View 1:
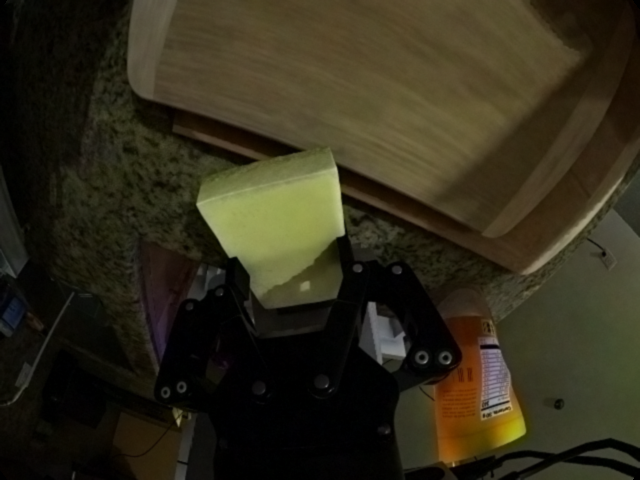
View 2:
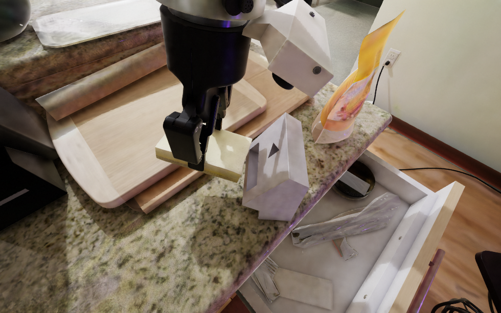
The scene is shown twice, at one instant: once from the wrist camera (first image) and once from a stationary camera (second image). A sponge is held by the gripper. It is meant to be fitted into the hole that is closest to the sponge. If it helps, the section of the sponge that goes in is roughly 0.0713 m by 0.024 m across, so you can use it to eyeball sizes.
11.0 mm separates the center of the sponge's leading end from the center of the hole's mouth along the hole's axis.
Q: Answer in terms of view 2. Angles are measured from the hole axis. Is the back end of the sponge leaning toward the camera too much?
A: No
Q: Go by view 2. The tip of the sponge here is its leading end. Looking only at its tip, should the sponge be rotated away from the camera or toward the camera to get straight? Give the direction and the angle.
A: Away from the camera, 24.3°
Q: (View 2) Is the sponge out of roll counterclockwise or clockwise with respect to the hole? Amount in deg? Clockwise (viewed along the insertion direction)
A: 3.0° counterclockwise
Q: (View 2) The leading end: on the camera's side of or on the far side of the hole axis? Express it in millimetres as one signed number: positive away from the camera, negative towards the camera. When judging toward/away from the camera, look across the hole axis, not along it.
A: +5.2
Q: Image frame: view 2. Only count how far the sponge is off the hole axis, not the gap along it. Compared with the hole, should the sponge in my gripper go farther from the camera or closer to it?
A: It should go closer to the camera.
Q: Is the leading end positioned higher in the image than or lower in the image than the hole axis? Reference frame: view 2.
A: Higher
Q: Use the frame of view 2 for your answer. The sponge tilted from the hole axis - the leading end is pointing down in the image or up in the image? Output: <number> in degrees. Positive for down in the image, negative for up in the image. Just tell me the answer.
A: -6.5
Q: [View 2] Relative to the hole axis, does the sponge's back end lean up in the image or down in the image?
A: Down
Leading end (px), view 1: (307, 291)
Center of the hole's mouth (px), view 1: (305, 296)
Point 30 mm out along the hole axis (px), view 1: (292, 293)
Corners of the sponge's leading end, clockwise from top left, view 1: (265, 287), (348, 271), (353, 295), (266, 311)
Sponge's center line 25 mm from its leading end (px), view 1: (300, 274)
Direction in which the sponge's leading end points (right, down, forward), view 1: [0.16, 0.64, 0.76]
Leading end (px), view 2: (246, 159)
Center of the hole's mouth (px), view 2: (252, 165)
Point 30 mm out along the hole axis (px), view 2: (234, 157)
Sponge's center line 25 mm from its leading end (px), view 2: (229, 154)
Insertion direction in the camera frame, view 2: [0.82, 0.38, 0.43]
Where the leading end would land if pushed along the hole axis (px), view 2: (252, 162)
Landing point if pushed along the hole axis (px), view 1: (312, 292)
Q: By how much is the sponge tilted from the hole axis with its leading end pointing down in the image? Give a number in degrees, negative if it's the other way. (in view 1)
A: +25.1
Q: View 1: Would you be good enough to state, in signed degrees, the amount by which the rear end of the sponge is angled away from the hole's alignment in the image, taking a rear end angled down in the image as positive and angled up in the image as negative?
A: -25.1°
